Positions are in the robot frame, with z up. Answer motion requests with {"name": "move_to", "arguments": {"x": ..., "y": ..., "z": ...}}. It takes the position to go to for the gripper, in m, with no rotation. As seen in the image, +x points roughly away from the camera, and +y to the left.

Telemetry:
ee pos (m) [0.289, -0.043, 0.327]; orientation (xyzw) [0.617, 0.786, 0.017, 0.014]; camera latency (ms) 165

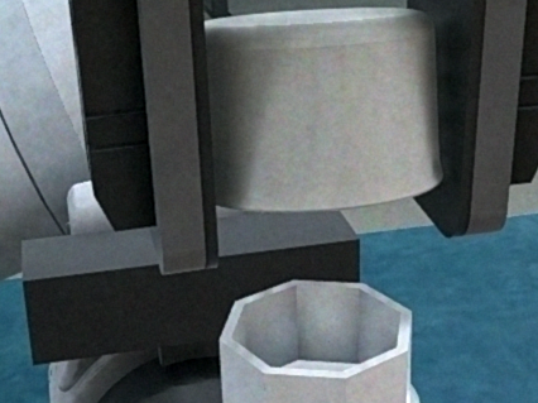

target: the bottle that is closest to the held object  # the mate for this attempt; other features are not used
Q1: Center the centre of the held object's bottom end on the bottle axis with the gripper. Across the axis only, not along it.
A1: {"name": "move_to", "arguments": {"x": 0.286, "y": -0.043, "z": 0.327}}

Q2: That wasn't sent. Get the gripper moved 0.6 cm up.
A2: {"name": "move_to", "arguments": {"x": 0.289, "y": -0.043, "z": 0.333}}
